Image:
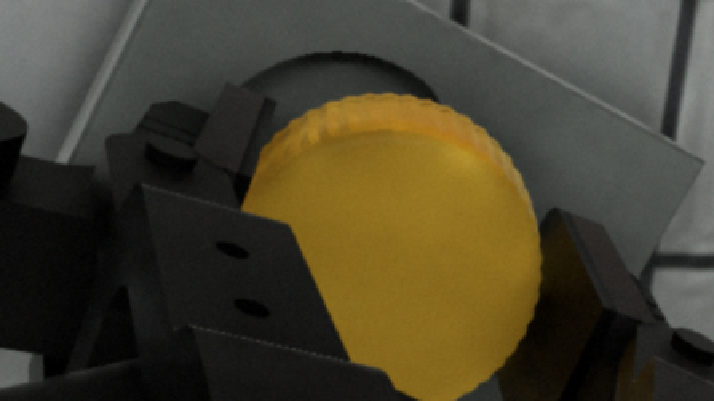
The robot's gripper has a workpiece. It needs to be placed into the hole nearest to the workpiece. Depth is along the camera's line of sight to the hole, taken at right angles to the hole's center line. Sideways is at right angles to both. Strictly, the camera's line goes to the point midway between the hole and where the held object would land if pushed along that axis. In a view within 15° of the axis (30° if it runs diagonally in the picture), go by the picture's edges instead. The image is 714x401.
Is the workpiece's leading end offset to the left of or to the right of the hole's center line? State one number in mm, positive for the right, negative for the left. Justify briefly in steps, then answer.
Leading end at (383, 240), hole at (333, 195)
Gap along the axis ≈ 18.9 mm
Pushed straight in, it lands at (356, 197)
Its miss has a component of 19.3 px to the right
Scale that way ≈ 6.97 px/mm
Offset = 19.3 / 6.97 = 2.8 mm
=> 2.8
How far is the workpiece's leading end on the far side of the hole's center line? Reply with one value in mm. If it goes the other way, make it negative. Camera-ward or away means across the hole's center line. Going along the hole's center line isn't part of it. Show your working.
Leading end at (383, 240), hole at (333, 195)
Gap along the axis ≈ 18.9 mm
Pushed straight in, it lands at (356, 197)
Its miss has a component of 13.2 px further from the camera
Scale that way ≈ 6.55 px/mm
Offset = 13.2 / 6.55 = 2.0 mm
=> 2.0
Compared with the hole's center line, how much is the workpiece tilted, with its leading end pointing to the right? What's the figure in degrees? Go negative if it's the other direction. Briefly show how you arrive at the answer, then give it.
Leading end at (383, 240)
10 mm back along its center line: (384, 268)
If it were straight, that would be at (399, 267)
The difference has a component of 13.2 px to the left
At about 8.13 px/mm, that's 13.2 / 8.13 = 1.6 mm
Its back end leans asin(1.6 / 10) = 9° that way, so its leading end points to the right
=> 9
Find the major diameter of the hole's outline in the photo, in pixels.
291
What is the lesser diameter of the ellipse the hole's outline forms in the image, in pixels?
273
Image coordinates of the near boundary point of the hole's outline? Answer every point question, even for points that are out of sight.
(261, 71)
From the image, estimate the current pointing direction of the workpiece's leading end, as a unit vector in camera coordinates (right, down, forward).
[-0.07, -0.34, 0.94]
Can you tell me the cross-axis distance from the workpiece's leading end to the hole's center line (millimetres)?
3.4
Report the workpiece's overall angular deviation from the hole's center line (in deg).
10
